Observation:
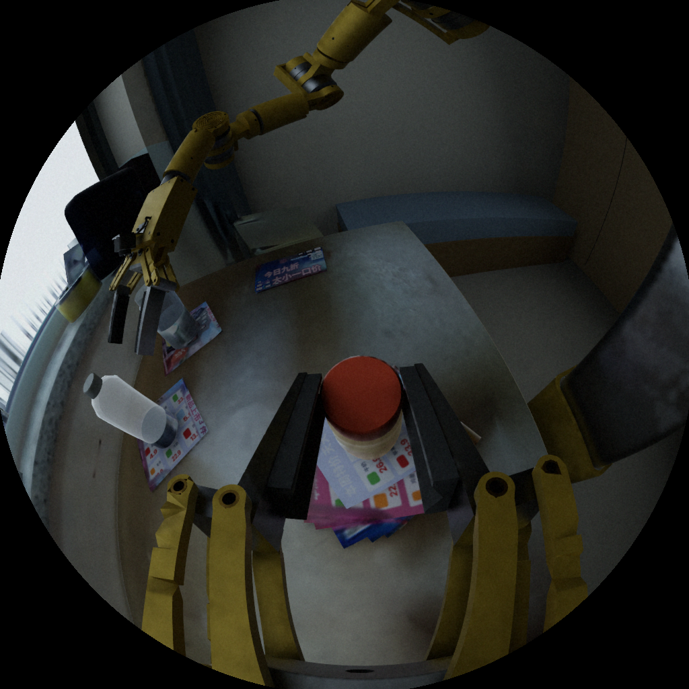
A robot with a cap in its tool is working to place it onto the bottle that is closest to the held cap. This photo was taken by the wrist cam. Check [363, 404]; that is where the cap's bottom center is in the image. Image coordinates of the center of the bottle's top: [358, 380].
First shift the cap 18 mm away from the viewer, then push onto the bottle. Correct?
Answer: No. Swing the cap's tail end 4 degrees away from the viewer, pivoting on its bottom. Then make that move, and guide it straight on.
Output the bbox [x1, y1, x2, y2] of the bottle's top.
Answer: [328, 355, 388, 408]
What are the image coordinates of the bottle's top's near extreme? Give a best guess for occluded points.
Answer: [363, 408]
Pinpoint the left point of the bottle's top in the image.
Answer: [328, 386]
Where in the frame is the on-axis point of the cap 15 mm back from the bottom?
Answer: [361, 395]
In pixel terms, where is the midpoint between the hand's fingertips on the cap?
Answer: [362, 386]
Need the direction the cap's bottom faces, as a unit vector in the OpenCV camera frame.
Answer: [0.13, 0.52, 0.84]
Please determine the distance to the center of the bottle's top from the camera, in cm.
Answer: 14.3 cm
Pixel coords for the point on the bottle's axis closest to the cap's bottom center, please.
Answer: [357, 376]
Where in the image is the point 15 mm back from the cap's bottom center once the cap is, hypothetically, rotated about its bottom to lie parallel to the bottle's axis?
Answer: [361, 393]
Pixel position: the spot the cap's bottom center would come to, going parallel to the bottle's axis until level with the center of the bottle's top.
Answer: [364, 408]
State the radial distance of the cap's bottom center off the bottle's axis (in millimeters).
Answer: 18
